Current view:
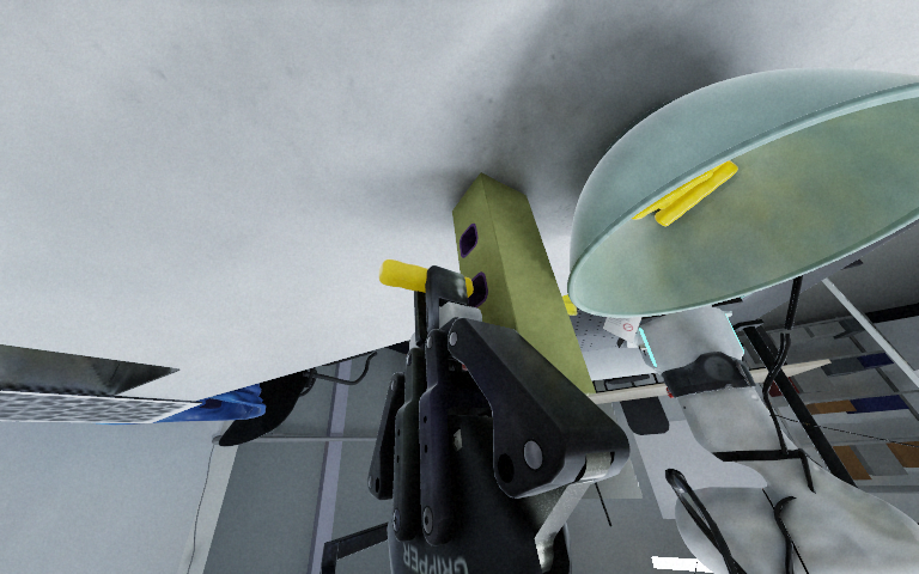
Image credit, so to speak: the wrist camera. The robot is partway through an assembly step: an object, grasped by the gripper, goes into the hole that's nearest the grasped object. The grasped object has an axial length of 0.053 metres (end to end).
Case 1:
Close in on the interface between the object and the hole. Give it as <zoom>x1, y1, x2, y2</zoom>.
<zoom>380, 230, 510, 360</zoom>
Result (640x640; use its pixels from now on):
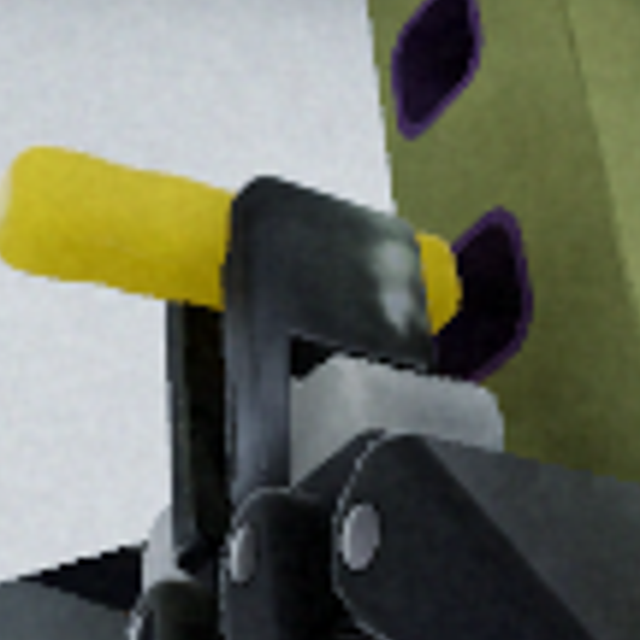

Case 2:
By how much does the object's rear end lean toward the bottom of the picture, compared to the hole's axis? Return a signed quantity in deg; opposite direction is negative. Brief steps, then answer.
Leading end at [440, 295]
50 mm back along its center line: [28, 206]
If it were straight, that would be at [29, 196]
The difference has a component of 10.0 px toward the bottom of the picture
At about 9.85 px/mm, that's 10.0 / 9.85 = 1.0 mm
Its rear end leans asin(1.0 / 50) = 1° that way, so its leading end points toward the top of the picture
Answer: 1

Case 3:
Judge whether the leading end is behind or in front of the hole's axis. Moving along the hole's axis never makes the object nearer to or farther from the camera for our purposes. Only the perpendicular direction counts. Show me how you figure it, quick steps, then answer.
Leading end at [440, 295], hole at [474, 303]
Gap along the axis ≈ 6.9 mm
Pushed straight in, it lands at [487, 307]
Its miss has a component of 12.7 px toward the viewer
Scale that way ≈ 4.53 px/mm
Offset = 12.7 / 4.53 = 2.8 mm
Answer: in front
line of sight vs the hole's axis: 57°
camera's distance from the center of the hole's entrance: 16.9 cm
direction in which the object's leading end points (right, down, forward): [0.85, 0.19, 0.50]
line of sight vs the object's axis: 58°
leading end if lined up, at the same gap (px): [428, 291]
